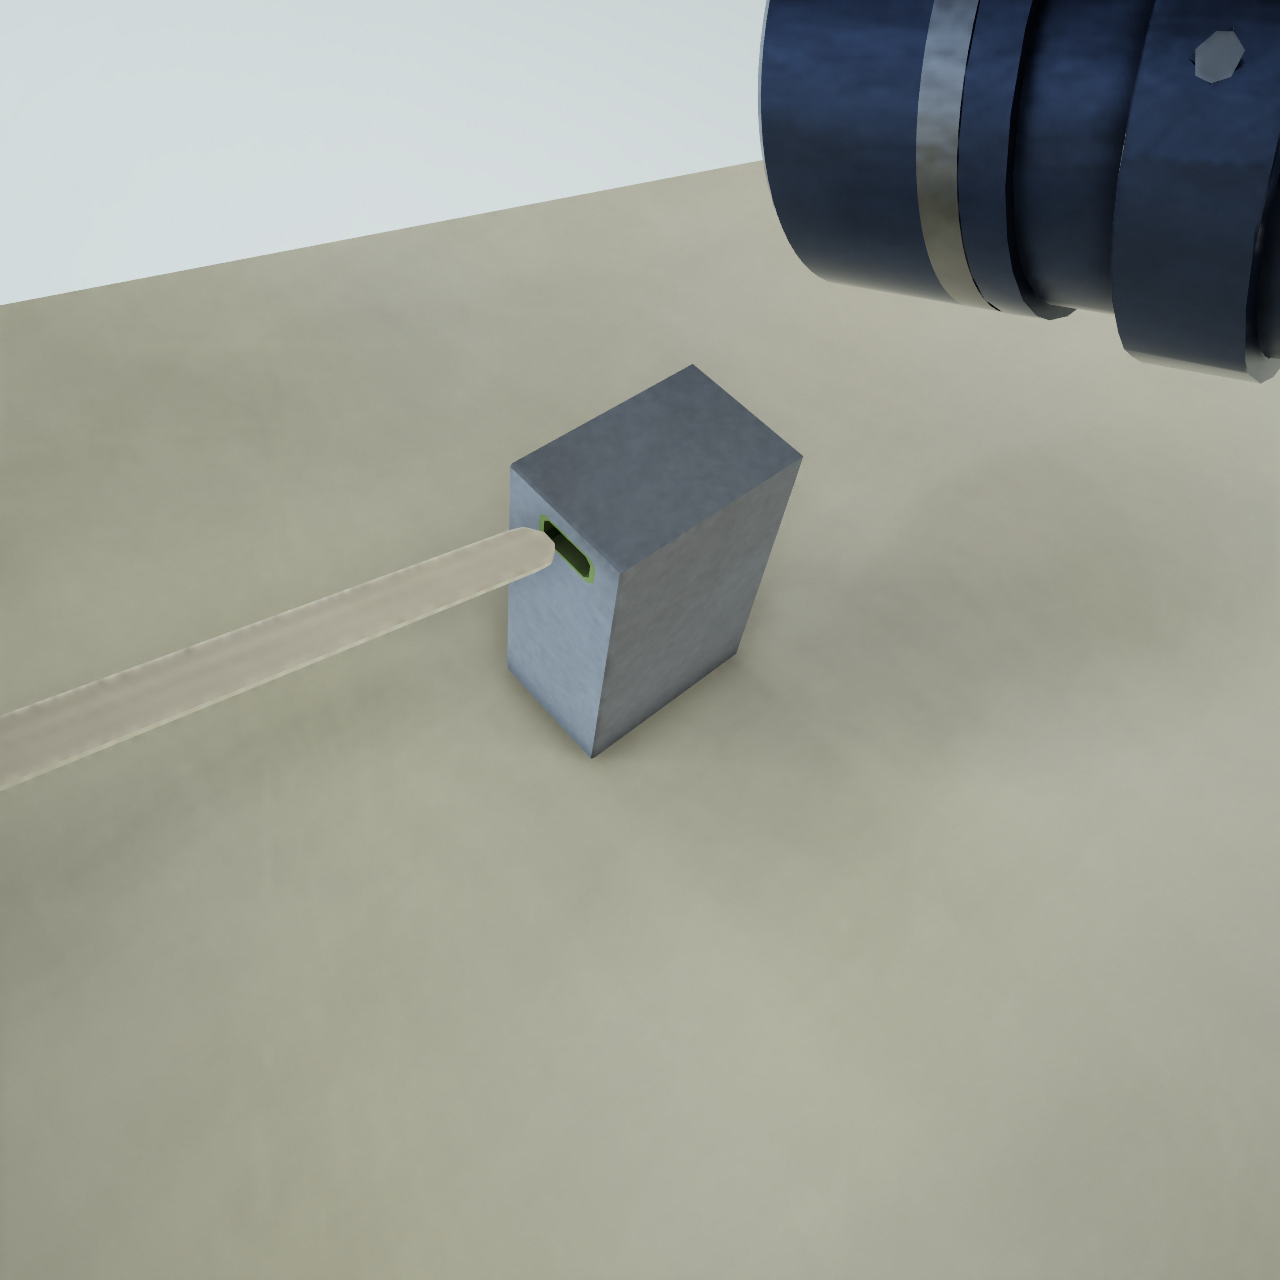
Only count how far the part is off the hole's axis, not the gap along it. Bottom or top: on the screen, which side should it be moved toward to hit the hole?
bottom

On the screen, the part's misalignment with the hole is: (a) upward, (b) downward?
(a) upward

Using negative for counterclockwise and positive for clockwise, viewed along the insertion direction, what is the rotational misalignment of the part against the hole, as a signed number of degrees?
+5°

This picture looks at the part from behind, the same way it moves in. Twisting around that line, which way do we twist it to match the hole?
Counterclockwise.

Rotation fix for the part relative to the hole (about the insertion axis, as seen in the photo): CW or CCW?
CCW

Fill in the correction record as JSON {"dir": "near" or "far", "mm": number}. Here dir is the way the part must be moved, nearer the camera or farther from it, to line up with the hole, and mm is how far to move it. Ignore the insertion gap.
{"dir": "far", "mm": 5.3}

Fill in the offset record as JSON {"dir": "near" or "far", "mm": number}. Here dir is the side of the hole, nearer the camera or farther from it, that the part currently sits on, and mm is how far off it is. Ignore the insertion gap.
{"dir": "near", "mm": 5.3}

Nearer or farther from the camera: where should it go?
farther

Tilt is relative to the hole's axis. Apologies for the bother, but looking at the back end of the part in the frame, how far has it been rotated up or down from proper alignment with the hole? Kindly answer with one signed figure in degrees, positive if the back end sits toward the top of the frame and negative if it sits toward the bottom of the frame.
+8°

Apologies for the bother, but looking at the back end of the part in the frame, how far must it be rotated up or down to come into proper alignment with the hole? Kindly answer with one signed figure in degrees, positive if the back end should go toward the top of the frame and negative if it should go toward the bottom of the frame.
-8°

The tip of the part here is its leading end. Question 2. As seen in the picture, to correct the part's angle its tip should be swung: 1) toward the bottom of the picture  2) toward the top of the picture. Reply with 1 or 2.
2

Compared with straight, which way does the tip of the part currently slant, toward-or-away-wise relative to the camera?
Away from the camera

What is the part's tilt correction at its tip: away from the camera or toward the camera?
The tip needs 15° toward the camera.
